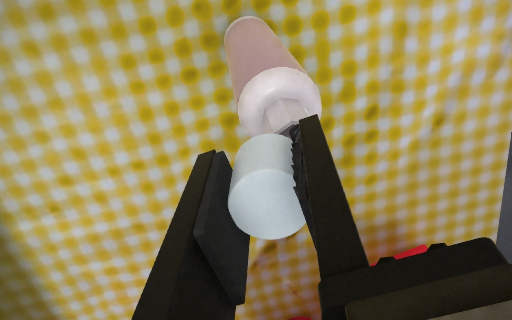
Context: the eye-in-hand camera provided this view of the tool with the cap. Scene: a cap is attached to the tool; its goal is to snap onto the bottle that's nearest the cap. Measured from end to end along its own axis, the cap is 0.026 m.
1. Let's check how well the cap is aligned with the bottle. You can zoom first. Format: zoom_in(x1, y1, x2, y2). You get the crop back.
zoom_in(170, 70, 360, 260)
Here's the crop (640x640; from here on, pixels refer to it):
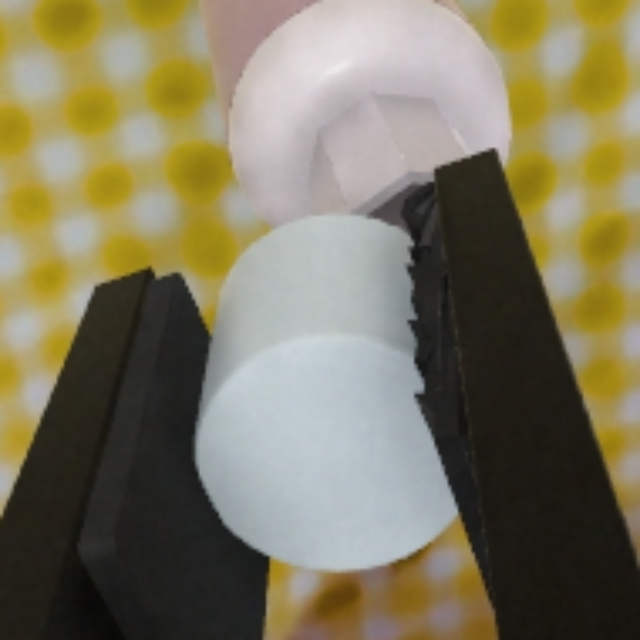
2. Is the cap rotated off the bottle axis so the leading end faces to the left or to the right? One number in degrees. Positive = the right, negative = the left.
7.9
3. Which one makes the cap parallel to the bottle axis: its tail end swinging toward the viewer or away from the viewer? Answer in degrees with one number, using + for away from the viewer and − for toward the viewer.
6.6
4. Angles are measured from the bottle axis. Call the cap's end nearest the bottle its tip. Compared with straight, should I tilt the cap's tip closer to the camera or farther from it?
Closer to the camera.
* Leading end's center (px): [337, 323]
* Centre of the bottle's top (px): [426, 250]
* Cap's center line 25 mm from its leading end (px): [336, 456]
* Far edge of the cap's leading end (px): [374, 421]
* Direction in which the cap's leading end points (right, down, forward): [0.03, -0.47, 0.88]
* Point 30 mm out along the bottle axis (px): [495, 405]
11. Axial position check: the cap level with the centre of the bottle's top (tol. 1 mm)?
No
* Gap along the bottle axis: 9.9 mm
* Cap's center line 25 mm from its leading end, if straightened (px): [382, 468]
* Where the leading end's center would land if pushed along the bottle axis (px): [322, 277]
